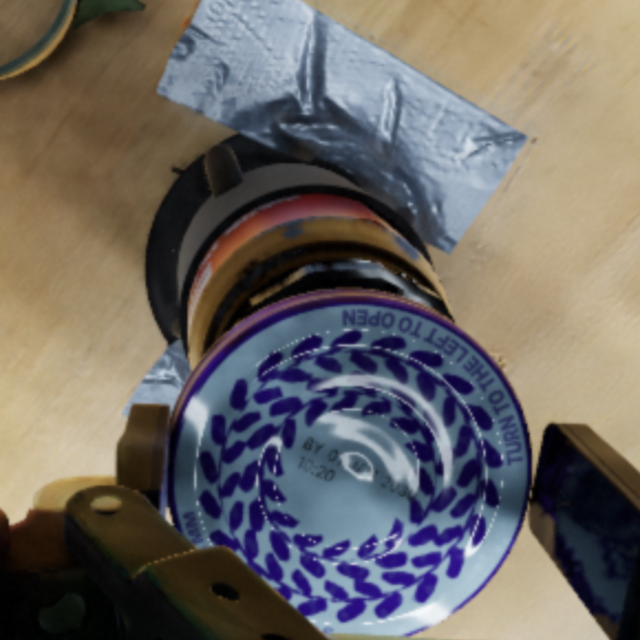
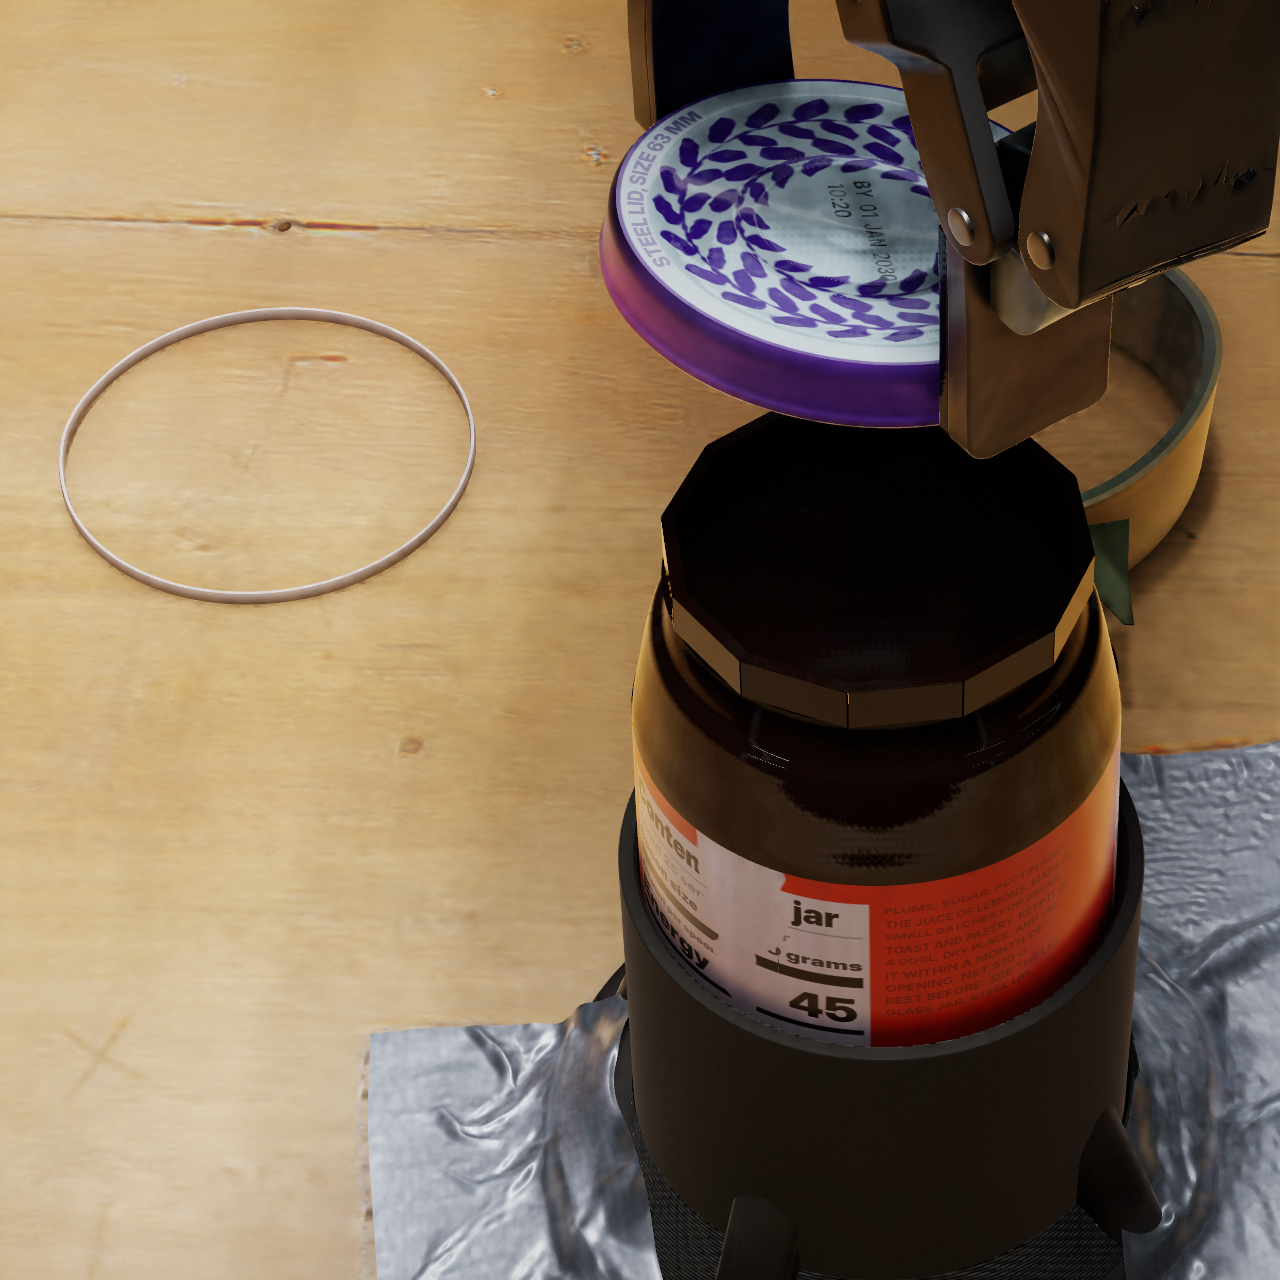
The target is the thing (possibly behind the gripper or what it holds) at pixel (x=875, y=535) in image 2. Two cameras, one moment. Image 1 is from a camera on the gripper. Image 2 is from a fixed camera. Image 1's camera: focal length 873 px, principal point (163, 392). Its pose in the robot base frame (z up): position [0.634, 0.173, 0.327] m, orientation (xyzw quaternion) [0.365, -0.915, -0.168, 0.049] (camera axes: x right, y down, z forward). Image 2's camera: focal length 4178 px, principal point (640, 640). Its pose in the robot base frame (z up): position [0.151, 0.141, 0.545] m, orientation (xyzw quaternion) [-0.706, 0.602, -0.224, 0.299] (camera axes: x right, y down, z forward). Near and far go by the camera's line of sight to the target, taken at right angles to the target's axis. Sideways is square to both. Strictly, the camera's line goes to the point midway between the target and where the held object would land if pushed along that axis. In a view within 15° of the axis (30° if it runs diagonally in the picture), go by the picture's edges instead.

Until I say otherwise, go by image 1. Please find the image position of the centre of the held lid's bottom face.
(340, 466)

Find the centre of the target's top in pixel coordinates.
(344, 394)

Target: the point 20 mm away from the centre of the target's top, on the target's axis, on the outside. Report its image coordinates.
(359, 426)

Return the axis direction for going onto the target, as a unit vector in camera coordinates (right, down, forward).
[0.03, -0.34, 0.94]

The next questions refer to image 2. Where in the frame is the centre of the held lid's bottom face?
(847, 272)

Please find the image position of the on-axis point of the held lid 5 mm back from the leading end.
(852, 242)

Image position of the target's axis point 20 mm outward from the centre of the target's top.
(875, 430)

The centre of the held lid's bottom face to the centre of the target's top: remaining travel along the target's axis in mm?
42.5 mm

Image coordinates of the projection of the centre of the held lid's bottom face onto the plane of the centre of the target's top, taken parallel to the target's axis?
(850, 501)

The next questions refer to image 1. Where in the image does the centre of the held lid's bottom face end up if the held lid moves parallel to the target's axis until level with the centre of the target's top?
(311, 389)

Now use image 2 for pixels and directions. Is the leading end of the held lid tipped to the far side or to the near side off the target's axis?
near side

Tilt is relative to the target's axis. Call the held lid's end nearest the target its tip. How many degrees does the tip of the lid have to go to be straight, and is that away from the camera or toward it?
5°, away from the camera

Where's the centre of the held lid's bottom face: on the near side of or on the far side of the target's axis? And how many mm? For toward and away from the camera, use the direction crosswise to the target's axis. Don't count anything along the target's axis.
far side, 6.8 mm

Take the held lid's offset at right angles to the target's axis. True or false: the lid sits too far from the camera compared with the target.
True
